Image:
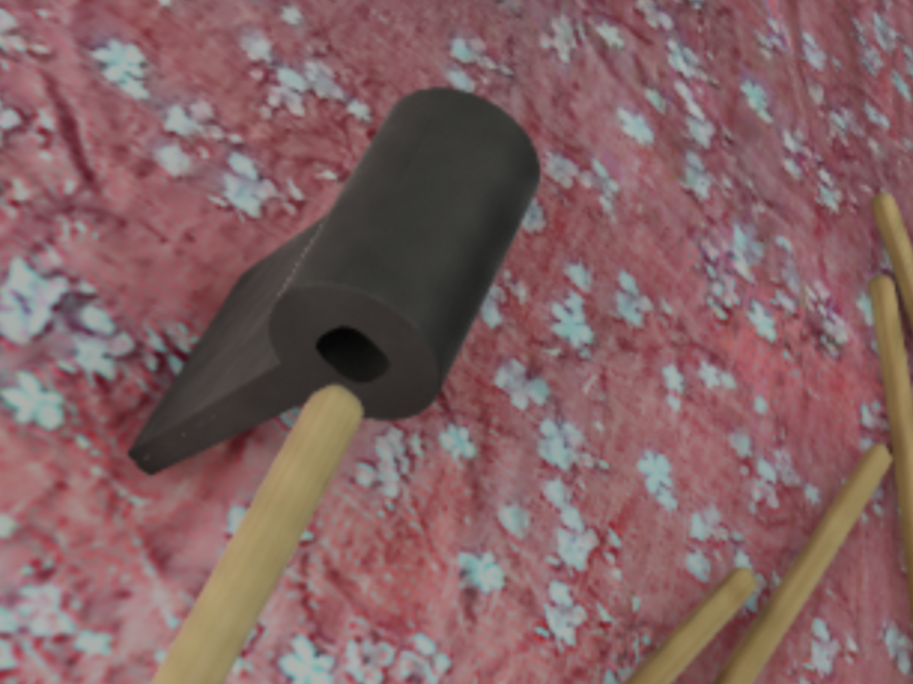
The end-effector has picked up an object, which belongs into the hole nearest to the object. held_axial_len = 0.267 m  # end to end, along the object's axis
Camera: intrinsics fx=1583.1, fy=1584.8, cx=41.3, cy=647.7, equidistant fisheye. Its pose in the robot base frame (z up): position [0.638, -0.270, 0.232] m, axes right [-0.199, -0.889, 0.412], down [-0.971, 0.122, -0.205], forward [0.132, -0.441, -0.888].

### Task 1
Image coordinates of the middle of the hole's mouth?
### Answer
(352, 355)

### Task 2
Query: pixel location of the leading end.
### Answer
(342, 396)

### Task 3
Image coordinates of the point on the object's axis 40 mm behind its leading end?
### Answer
(213, 635)

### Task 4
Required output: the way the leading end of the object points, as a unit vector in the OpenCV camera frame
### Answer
[0.47, -0.78, 0.41]

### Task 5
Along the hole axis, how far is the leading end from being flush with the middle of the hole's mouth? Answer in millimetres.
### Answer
17.8 mm

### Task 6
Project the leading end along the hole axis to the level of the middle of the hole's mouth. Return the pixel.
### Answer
(391, 305)

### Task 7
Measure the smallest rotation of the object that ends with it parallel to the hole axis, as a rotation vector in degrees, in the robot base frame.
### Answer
[0, 0, 0]

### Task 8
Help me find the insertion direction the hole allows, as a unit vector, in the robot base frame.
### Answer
[0.72, -0.70, 0.00]

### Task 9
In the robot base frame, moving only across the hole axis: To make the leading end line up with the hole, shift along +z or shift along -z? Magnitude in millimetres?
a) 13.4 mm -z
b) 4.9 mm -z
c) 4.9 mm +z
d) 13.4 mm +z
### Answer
a

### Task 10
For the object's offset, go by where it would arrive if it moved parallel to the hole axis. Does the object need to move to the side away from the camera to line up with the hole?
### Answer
Yes

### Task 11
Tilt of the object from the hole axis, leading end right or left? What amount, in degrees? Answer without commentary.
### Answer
0°

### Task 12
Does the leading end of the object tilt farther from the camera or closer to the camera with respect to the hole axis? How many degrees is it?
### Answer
0°
